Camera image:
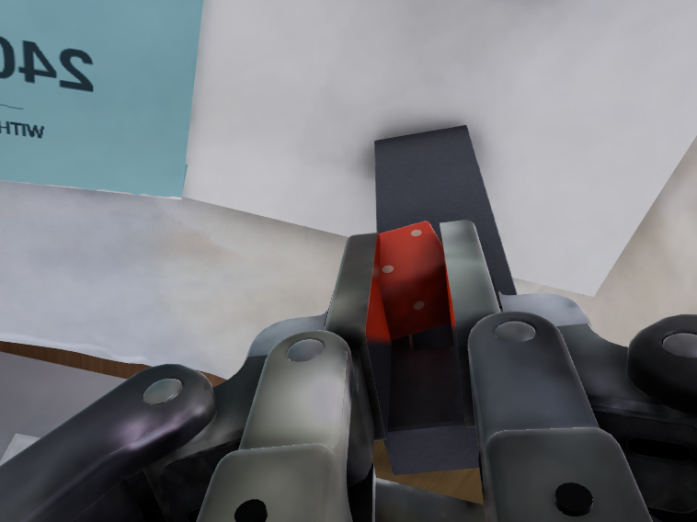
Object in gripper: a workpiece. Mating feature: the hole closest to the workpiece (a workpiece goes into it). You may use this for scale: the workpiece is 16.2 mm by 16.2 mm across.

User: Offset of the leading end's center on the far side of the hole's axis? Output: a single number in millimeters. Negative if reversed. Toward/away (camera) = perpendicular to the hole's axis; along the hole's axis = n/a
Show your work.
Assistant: Leading end at (411, 307), hole at (448, 314)
Gap along the axis ≈ 4.2 mm
Pushed straight in, it lands at (414, 321)
Its miss has a component of 1.4 px closer to the camera
Scale that way ≈ 3.27 px/mm
Offset = 1.4 / 3.27 = 0.4 mm
Answer: -0.4

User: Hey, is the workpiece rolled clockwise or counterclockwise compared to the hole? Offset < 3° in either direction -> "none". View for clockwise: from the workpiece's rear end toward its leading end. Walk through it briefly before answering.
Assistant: Across its leading end, its midline runs from (375, 317) to (446, 297)
Matched to the hole, that would run from (374, 311) to (448, 303)
So it's rolled about 13° counterclockwise
Answer: counterclockwise

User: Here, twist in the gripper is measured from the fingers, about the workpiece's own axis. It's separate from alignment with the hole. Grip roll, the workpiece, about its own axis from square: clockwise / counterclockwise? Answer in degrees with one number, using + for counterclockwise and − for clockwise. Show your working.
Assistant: Across its leading end, its midline runs from (375, 317) to (446, 297)
Square in the fingers, that would run from (374, 311) to (448, 304)
So it's rolled about 15° counterclockwise
Answer: 15

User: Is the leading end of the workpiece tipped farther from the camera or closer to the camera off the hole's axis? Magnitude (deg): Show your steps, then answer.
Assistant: Leading end at (411, 307)
10 mm back along its center line: (406, 273)
If it were straight, that would be at (405, 273)
The difference has a component of 0.3 px closer to the camera
At about 3.19 px/mm, that's 0.3 / 3.19 = 0.1 mm
Its rear end leans asin(0.1 / 10) = 1° that way, so its leading end points farther from the camera
Answer: farther, 1°

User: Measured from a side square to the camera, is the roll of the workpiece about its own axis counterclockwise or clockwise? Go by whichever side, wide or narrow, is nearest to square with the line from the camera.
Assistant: counterclockwise

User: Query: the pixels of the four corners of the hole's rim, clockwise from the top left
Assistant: (405, 292), (483, 281), (498, 340), (409, 351)

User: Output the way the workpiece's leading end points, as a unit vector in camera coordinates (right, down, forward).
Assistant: [0.17, 0.76, 0.63]

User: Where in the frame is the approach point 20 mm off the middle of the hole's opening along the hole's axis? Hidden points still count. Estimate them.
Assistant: (439, 243)

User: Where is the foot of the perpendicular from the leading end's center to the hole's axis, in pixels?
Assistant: (446, 301)

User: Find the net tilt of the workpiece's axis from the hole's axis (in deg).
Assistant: 1°
